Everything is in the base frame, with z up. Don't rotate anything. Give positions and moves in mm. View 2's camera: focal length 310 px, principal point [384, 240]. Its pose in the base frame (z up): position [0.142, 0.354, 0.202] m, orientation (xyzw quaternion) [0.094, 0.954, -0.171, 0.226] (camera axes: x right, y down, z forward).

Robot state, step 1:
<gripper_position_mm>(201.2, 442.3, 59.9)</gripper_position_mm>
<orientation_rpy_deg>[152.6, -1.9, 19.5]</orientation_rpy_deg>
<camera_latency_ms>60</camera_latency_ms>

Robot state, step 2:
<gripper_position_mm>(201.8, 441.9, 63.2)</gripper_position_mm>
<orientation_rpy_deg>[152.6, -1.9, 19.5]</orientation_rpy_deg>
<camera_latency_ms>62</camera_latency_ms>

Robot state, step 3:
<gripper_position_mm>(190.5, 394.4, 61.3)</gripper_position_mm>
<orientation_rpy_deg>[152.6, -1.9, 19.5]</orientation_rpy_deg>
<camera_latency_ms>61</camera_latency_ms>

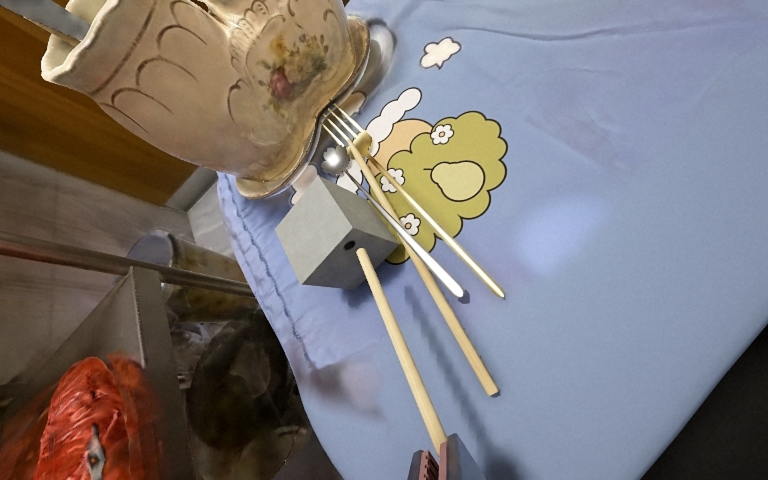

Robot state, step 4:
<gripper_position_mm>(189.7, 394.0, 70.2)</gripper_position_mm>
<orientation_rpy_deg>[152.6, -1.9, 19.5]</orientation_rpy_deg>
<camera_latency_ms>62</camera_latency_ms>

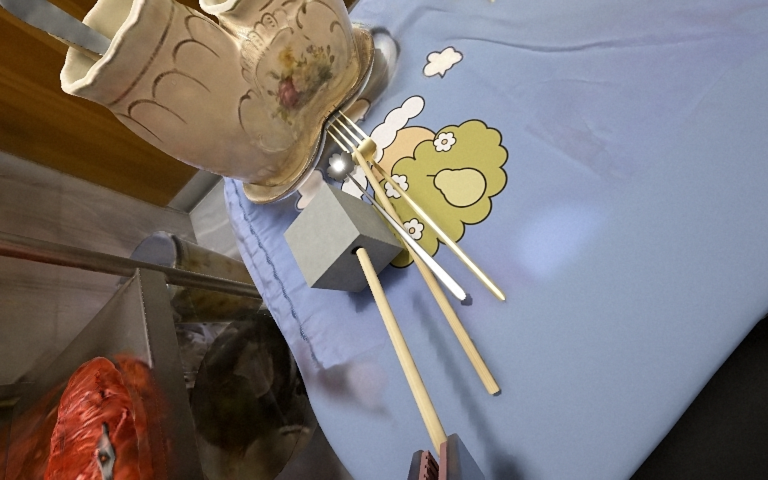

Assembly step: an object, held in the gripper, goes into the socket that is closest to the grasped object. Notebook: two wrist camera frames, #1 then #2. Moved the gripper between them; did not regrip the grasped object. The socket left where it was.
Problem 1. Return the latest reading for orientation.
[152.6, -1.9, 19.5]

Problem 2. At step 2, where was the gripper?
(201.8, 441.9, 63.2)

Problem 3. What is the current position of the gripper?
(189.7, 394.0, 70.2)
